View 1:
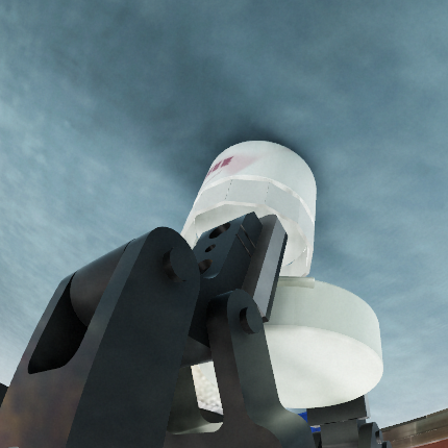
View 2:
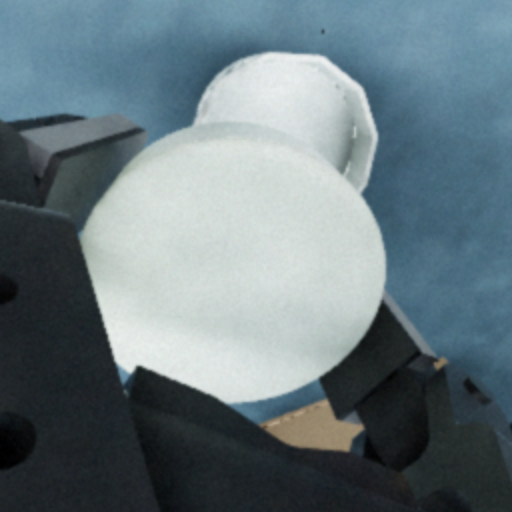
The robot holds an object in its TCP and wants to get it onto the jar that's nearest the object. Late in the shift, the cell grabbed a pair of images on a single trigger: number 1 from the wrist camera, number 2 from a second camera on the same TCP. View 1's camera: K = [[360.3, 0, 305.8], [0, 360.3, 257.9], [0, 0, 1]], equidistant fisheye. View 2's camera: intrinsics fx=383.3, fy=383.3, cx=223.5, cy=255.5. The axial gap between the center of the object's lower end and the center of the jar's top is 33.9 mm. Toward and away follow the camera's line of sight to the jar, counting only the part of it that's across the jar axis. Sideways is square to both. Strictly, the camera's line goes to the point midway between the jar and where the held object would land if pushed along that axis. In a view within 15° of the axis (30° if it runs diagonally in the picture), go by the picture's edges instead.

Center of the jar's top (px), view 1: (245, 254)
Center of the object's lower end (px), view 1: (292, 331)
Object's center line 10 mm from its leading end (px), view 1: (290, 359)
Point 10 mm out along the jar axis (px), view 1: (240, 274)
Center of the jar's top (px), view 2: (283, 157)
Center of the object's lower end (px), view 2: (228, 254)
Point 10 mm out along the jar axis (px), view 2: (290, 166)
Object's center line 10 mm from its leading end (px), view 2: (230, 278)
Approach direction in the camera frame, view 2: [-0.03, -0.46, 0.89]
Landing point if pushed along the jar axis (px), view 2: (223, 201)
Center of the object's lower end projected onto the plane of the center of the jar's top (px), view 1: (299, 253)
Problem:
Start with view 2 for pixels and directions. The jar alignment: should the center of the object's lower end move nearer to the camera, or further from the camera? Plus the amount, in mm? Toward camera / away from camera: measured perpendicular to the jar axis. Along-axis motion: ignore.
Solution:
Nearer, 6 mm
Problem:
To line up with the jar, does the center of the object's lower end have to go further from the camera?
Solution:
No
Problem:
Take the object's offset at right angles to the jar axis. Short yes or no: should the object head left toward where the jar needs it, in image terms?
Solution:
No
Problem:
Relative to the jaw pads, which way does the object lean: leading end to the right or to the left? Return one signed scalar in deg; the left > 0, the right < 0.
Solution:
0
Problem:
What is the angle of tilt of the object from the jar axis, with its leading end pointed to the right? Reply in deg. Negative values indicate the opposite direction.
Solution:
1
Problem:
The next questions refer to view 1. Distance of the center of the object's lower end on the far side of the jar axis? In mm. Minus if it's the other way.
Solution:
-5
